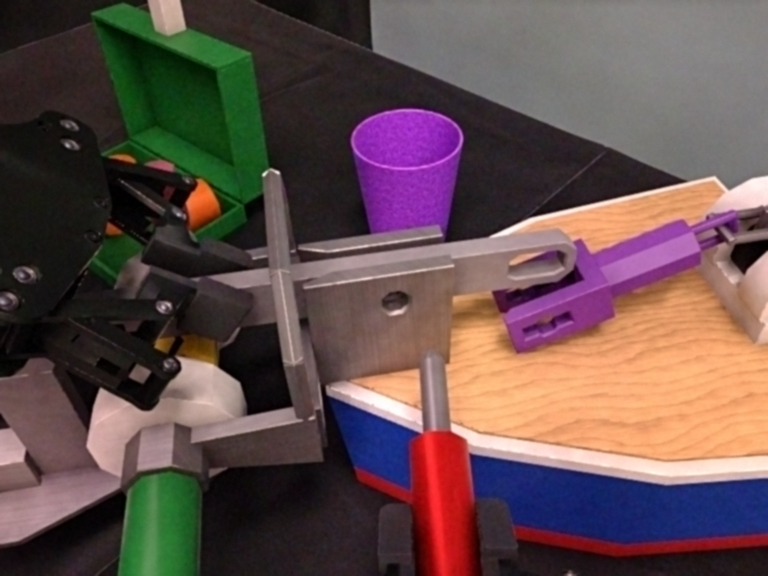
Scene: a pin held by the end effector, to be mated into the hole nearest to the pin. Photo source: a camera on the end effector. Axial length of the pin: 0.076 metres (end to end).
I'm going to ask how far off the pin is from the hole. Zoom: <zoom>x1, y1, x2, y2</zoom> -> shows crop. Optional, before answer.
<zoom>320, 250, 480, 410</zoom>
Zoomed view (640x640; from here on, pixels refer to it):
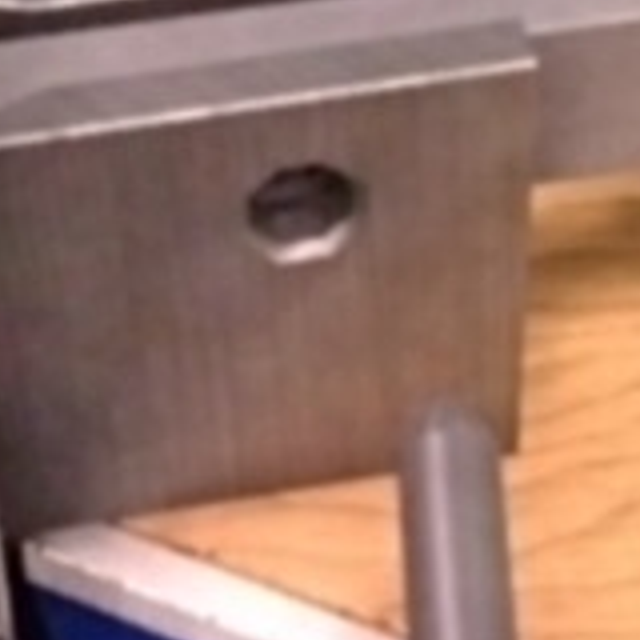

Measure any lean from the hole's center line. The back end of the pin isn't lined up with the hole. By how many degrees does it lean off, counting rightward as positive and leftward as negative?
-9°

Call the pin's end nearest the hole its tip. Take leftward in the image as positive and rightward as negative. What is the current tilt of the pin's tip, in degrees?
-9°

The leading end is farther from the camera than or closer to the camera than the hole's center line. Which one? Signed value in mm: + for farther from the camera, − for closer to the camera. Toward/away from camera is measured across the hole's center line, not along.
2.6

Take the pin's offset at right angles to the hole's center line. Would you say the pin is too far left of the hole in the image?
No

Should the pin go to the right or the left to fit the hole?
It should go to the left.
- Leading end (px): [444, 412]
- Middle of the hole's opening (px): [303, 212]
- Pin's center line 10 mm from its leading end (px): [452, 514]
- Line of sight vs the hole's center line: 47°
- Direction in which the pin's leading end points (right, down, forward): [-0.01, -0.71, 0.70]
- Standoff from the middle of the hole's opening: 22.7 mm
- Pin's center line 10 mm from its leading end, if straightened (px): [472, 511]
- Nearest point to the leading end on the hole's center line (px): [355, 414]
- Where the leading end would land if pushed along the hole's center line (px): [386, 211]
